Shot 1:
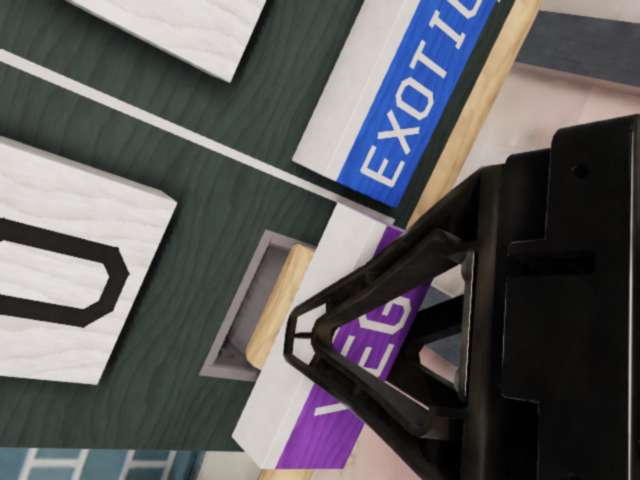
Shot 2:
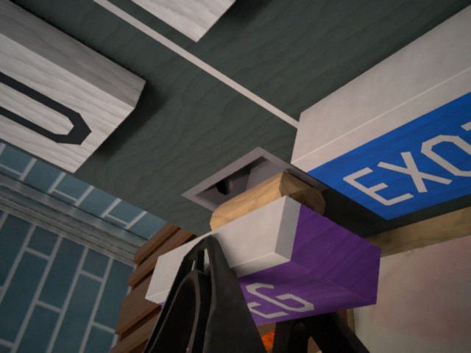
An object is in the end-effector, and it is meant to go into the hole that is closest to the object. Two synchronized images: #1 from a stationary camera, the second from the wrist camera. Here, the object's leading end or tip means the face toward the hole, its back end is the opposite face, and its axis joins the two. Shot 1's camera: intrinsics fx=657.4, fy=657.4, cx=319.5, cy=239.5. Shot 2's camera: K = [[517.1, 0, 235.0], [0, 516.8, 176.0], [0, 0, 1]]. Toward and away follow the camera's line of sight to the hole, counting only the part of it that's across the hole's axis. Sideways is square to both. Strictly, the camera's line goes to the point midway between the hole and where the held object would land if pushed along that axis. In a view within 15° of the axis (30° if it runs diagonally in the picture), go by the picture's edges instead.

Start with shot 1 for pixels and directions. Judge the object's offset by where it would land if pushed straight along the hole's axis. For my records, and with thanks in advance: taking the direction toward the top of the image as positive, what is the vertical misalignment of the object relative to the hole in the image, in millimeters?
+6 mm

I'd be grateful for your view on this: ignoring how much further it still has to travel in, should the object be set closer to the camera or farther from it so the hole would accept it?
closer

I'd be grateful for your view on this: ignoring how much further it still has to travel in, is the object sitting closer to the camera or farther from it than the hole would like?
farther

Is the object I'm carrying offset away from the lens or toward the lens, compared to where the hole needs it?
It's offset away from the lens.
